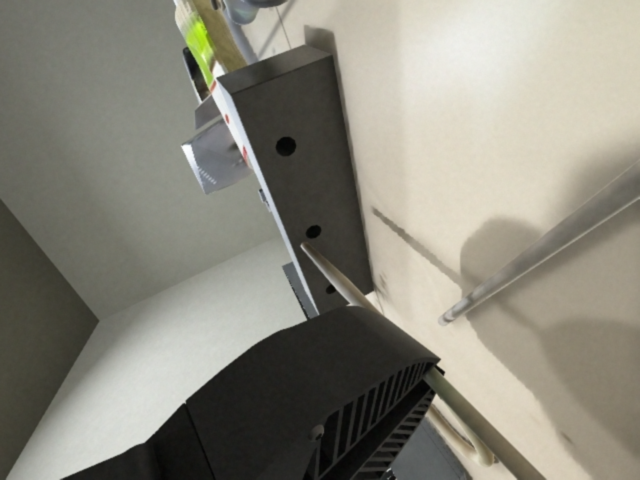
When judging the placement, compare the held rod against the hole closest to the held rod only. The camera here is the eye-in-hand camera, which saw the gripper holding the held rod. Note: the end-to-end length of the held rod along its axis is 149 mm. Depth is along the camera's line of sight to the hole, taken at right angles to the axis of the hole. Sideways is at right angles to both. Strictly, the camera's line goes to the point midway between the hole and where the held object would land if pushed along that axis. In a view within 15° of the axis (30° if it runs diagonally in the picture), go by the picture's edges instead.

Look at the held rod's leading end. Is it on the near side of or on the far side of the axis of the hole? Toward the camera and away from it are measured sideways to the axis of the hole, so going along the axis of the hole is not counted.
Near side
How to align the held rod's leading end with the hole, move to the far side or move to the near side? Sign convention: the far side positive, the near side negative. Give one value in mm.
5.6
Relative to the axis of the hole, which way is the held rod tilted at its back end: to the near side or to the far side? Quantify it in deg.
Near side, 5 degrees
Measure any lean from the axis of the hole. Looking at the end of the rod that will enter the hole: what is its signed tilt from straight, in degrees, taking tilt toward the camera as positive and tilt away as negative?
-5°
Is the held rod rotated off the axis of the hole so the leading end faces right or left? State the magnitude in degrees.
Left, 7 degrees
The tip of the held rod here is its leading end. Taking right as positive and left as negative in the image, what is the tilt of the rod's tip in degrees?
-7°
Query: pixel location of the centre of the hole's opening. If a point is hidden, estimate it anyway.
[313, 232]
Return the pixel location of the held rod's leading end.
[304, 245]
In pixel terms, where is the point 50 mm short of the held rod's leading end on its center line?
[360, 303]
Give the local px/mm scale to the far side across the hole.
1.4
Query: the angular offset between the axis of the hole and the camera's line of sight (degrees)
43 degrees
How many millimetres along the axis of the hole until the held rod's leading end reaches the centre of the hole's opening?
10.3 mm
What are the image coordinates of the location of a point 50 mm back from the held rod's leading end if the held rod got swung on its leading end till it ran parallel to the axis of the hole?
[351, 318]
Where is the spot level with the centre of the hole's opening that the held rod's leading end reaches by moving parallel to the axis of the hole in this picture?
[297, 233]
